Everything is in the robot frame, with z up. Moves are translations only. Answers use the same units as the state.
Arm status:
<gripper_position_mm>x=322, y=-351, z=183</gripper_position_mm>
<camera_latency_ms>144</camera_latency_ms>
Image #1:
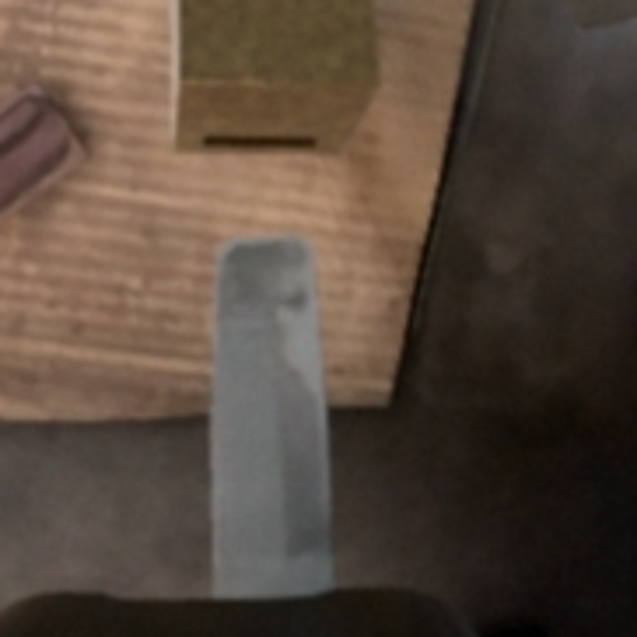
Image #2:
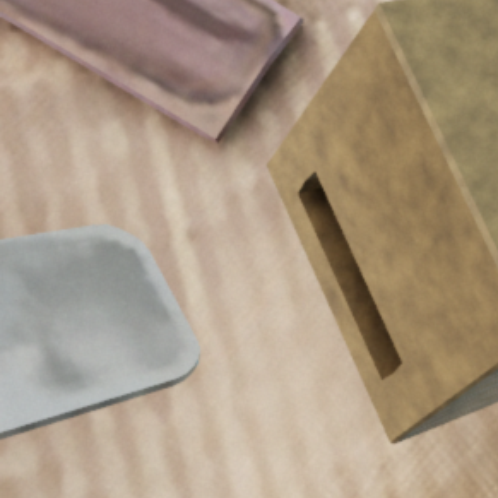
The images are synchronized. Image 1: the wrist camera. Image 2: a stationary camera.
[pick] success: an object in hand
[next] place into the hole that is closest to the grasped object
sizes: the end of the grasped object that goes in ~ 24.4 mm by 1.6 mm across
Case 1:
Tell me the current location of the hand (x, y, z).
x=322, y=-351, z=183

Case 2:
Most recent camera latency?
144 ms
